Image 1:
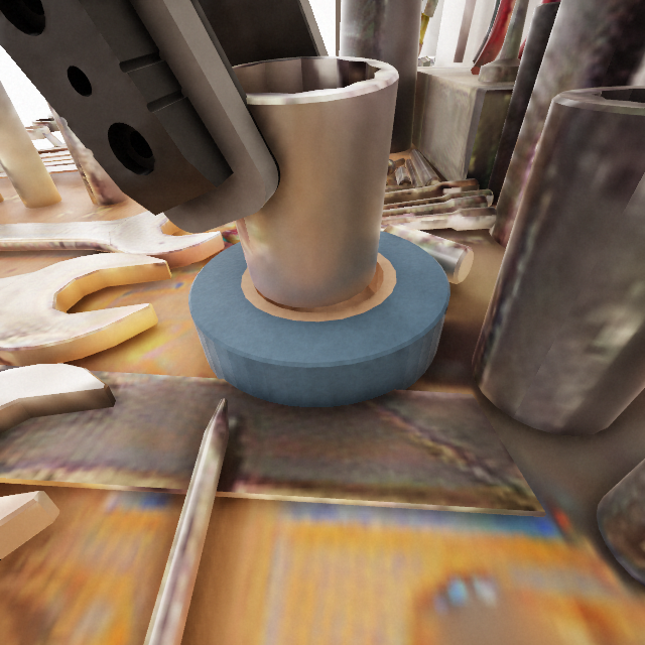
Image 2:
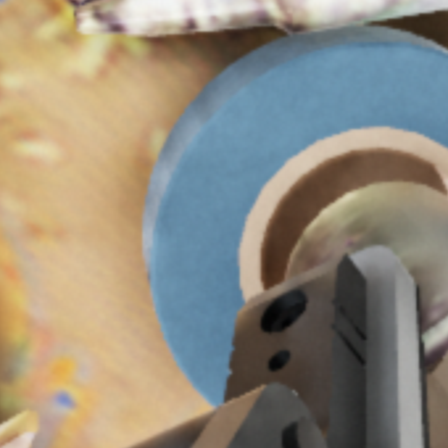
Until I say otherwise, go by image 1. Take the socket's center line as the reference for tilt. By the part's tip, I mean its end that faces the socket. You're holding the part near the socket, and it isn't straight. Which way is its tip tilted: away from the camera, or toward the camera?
away

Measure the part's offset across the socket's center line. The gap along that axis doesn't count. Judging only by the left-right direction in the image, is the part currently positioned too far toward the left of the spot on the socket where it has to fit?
Yes

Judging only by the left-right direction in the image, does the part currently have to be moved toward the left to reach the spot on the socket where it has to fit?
No

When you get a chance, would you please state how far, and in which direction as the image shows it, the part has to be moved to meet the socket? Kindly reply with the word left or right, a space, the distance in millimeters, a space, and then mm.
right 1.3 mm

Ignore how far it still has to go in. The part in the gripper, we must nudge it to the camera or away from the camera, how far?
Away from the camera, 2.3 mm.

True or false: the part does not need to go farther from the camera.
False

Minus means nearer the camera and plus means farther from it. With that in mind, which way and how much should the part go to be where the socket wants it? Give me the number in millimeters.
+2.3 mm
